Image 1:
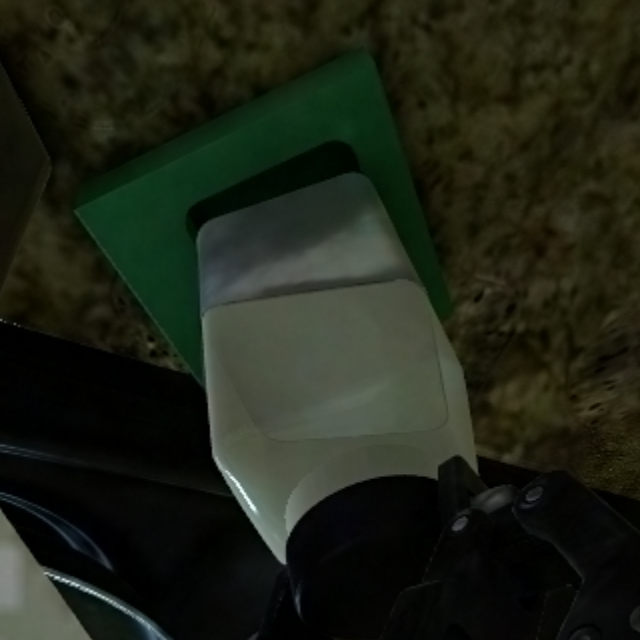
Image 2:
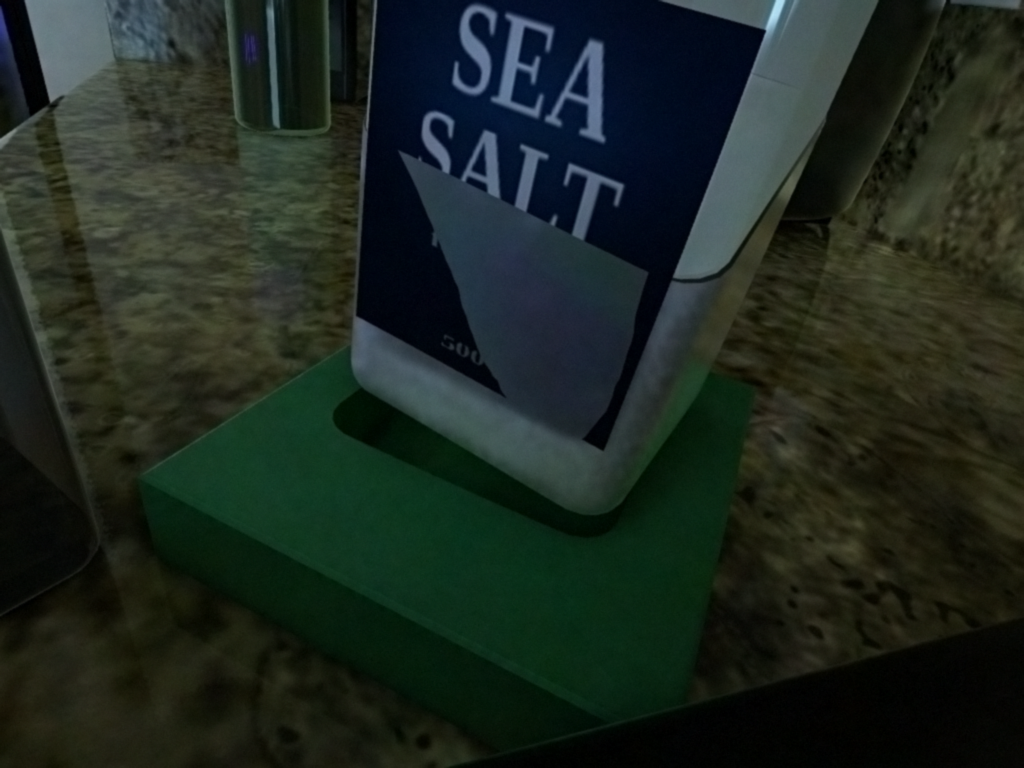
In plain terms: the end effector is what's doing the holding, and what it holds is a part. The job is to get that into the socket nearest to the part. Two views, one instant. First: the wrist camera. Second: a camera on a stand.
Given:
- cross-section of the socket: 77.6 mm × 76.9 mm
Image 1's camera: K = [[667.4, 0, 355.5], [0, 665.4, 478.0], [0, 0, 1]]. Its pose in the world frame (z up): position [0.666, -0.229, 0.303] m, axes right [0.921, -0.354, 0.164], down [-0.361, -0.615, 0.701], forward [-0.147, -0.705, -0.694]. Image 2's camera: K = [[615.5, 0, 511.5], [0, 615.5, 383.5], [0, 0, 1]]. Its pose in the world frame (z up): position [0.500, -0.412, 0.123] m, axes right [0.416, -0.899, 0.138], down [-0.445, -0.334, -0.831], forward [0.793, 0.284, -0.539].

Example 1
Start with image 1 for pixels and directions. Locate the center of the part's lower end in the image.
(303, 271)

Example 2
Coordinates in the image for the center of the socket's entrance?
(298, 254)

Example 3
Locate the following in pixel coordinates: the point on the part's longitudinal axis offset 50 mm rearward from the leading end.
(323, 339)

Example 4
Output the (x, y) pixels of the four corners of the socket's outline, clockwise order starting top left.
(173, 213), (347, 130), (406, 290), (259, 353)

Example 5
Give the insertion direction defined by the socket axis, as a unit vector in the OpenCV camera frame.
[-0.16, -0.70, 0.69]

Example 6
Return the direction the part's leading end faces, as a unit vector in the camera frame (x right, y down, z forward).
[-0.20, -0.73, 0.65]

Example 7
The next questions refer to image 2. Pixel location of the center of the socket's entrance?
(516, 403)

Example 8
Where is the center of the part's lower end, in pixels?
(534, 387)

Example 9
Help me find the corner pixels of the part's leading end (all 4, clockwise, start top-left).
(338, 381), (496, 299), (698, 393), (597, 533)

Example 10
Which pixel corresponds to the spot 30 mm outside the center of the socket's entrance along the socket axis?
(532, 307)

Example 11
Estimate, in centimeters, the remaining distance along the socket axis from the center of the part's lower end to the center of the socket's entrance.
0.7 cm

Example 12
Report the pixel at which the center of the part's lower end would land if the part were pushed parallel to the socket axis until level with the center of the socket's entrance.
(530, 409)

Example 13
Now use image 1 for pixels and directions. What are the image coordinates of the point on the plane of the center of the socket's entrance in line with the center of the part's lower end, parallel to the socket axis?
(301, 263)

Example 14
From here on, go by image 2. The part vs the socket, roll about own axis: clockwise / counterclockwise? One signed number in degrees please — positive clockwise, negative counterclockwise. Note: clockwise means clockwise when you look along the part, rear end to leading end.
6.8

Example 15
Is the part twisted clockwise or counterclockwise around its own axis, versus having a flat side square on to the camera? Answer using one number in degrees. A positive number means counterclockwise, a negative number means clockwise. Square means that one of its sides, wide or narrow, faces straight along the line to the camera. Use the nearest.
-21.5

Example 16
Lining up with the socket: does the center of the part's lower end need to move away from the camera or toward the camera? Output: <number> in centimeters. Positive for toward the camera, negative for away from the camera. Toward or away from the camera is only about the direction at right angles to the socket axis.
-0.2

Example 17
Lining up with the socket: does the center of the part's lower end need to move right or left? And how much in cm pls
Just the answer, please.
Left, 0.4 cm

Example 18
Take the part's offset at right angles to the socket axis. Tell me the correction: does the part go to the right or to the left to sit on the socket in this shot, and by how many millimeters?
To the left, 4 millimeters

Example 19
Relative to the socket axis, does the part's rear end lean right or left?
Right

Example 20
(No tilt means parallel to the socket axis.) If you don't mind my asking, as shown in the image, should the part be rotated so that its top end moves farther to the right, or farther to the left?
Its top end should move 3.7° farther to the left.
